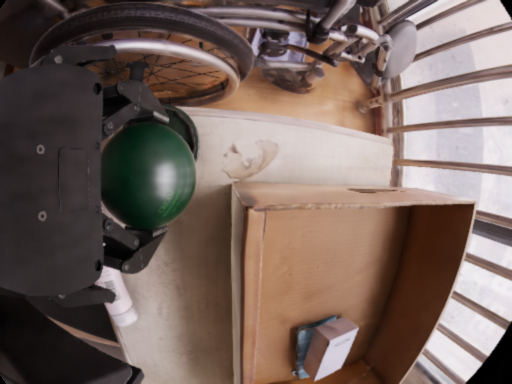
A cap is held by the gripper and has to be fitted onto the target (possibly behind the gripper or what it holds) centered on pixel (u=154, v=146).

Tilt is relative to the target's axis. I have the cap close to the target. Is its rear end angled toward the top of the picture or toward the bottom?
Top

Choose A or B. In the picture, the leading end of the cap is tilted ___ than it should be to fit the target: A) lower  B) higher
A

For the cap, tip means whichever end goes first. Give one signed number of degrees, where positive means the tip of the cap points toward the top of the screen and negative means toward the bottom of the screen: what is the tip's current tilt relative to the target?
-3

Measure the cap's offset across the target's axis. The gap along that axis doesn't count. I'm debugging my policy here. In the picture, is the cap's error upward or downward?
Downward
